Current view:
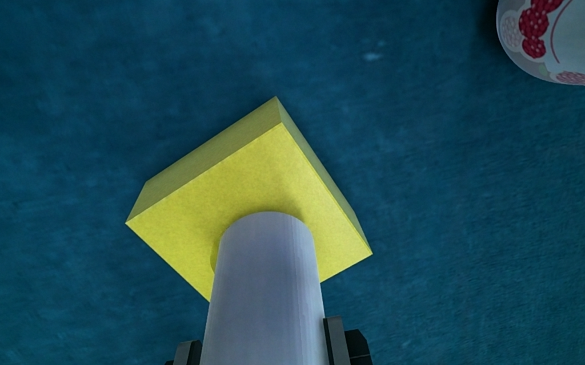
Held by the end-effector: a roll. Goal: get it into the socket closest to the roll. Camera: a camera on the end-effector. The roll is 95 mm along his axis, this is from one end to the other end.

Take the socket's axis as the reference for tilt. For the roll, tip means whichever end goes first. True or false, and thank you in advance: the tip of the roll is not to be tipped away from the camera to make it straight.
False

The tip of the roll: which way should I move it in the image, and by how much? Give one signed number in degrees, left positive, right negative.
3°

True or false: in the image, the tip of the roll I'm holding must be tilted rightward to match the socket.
False

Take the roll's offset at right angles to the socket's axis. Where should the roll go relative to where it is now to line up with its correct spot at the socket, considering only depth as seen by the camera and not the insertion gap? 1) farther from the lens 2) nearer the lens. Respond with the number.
1

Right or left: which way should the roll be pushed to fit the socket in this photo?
It should be pushed to the left.
